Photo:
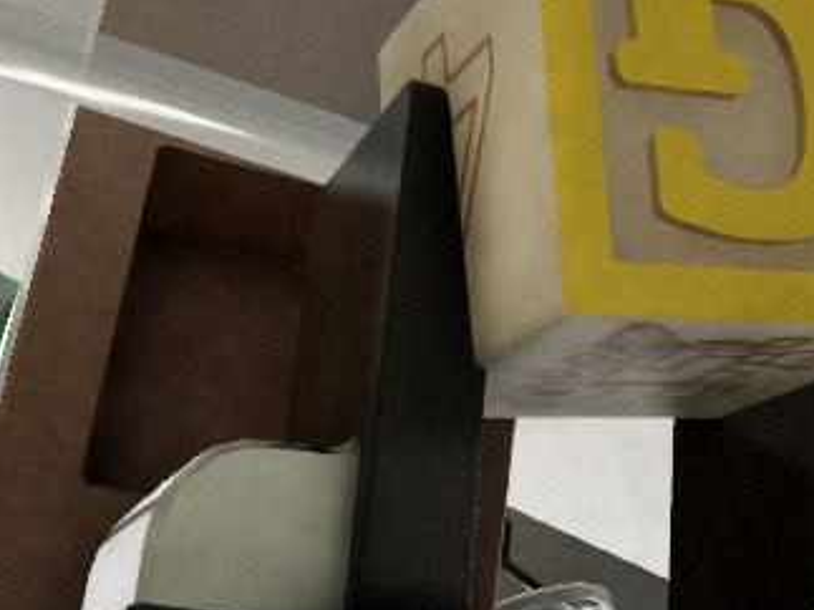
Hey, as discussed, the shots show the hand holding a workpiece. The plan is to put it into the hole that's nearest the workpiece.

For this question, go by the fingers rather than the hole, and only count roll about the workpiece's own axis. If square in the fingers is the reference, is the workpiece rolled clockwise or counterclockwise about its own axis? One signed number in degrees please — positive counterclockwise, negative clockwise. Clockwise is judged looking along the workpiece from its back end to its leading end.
10.8
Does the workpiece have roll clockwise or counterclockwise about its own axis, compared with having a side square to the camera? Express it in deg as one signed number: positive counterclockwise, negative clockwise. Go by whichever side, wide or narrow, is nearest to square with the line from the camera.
-34.6
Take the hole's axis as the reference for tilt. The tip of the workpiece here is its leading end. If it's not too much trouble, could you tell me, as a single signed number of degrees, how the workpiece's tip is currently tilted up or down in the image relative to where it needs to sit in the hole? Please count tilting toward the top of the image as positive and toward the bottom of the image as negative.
+4.0°
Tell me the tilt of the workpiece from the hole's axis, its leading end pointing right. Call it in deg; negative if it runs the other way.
-1.2
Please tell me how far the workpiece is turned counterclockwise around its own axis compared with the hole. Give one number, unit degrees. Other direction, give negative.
12.4
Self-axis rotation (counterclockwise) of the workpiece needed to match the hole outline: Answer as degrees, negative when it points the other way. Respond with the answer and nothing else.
-12.4
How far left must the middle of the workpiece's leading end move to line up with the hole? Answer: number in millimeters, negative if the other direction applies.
15.4
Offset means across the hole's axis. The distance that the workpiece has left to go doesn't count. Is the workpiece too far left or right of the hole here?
right
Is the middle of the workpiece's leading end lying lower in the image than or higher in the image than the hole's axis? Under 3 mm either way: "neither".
Higher
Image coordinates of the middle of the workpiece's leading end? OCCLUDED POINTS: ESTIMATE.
(554, 236)
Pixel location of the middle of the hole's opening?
(293, 344)
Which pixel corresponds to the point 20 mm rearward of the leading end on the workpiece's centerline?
(675, 151)
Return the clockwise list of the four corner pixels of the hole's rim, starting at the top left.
(158, 142), (474, 227), (431, 550), (78, 482)
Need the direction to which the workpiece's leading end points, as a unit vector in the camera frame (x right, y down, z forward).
[-0.44, 0.29, 0.85]
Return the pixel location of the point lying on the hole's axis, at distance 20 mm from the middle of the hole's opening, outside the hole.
(362, 262)
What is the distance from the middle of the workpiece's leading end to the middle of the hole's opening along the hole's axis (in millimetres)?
20.0
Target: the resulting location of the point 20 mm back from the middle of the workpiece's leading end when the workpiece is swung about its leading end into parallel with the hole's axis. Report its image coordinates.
(669, 131)
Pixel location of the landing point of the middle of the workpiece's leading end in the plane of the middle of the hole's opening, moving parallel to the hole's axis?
(466, 317)
